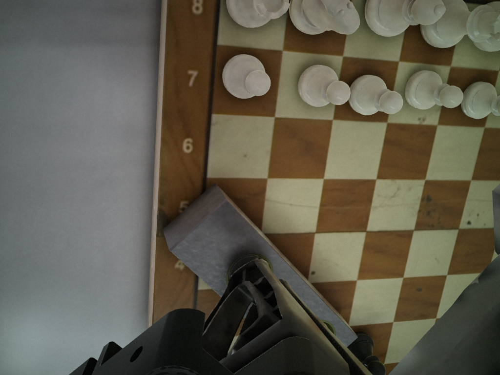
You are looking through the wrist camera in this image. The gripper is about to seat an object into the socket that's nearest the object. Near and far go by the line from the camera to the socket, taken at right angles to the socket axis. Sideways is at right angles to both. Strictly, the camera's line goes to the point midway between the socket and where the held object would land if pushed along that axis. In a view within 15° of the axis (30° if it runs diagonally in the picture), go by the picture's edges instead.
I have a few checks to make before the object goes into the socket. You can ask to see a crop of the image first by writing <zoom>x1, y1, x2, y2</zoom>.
<zoom>180, 210, 280, 310</zoom>
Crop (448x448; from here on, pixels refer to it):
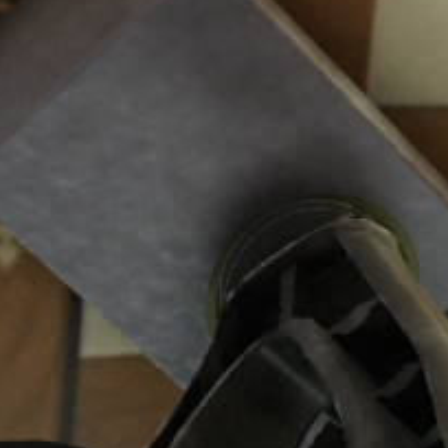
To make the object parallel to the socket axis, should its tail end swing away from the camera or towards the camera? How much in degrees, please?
Away, 10 degrees
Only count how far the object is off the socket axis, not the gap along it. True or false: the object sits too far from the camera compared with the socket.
False
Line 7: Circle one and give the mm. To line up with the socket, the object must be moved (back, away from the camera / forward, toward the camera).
Back, away from the camera, 3 mm
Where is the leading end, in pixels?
(309, 285)
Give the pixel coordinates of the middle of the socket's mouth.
(314, 294)
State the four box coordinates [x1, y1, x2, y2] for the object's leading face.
[218, 197, 398, 372]
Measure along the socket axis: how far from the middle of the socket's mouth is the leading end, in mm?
3 mm
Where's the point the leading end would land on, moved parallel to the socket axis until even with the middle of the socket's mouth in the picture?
(299, 269)
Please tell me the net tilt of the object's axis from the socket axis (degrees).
10 degrees
